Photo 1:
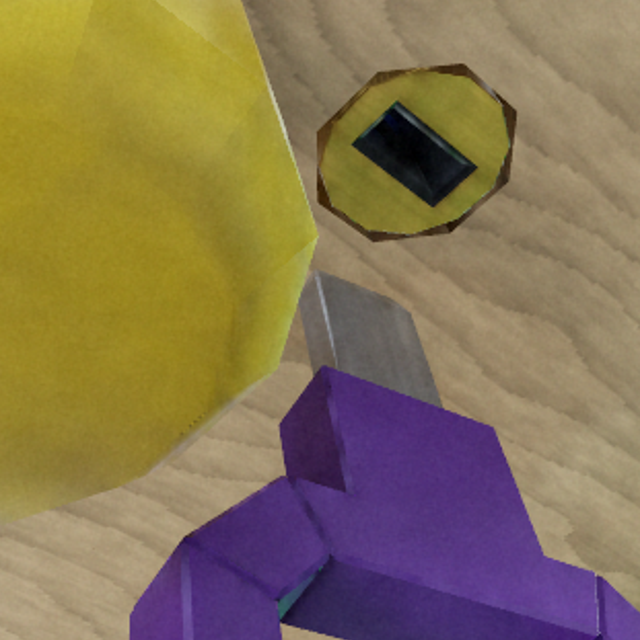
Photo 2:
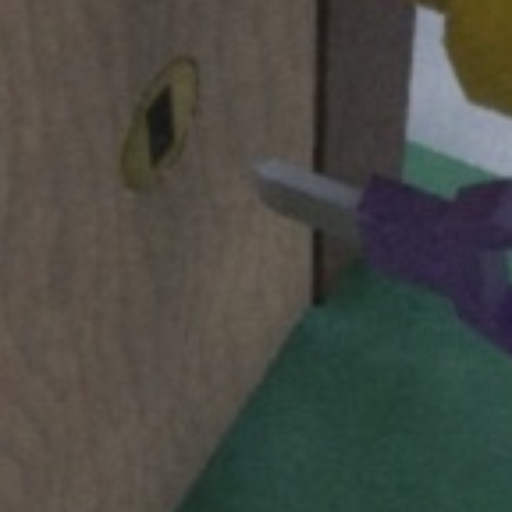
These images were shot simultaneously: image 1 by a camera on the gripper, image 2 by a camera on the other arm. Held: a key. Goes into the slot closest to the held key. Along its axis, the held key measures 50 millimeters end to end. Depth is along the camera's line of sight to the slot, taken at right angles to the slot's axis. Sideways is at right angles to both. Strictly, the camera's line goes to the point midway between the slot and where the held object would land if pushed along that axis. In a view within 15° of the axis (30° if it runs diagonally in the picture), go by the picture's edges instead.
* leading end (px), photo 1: (350, 289)
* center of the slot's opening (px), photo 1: (414, 157)
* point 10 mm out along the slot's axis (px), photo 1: (445, 218)
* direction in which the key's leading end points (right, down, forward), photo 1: [-0.12, -0.53, 0.84]
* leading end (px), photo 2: (255, 179)
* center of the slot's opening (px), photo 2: (160, 127)
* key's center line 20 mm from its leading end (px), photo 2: (407, 235)
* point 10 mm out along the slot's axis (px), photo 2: (228, 155)
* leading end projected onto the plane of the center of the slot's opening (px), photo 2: (127, 125)
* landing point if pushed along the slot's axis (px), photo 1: (308, 167)
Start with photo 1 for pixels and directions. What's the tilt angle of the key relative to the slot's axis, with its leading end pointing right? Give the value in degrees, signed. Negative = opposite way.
2
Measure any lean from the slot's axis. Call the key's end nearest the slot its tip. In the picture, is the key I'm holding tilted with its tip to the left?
No
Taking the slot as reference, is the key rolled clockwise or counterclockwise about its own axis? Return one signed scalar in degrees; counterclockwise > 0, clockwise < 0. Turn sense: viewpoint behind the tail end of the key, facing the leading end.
15
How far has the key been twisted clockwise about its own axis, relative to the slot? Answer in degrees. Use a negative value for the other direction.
-15
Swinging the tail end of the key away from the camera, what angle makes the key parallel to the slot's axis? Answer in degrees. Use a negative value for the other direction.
4
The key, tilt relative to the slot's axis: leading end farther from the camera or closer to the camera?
farther
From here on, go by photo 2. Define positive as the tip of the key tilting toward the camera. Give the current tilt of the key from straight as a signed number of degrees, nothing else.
-3
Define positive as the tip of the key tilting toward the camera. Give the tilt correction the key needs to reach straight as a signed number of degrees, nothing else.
3
